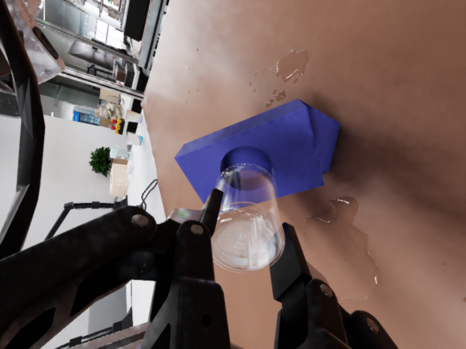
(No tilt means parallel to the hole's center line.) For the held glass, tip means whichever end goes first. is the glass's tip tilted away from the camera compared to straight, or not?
yes
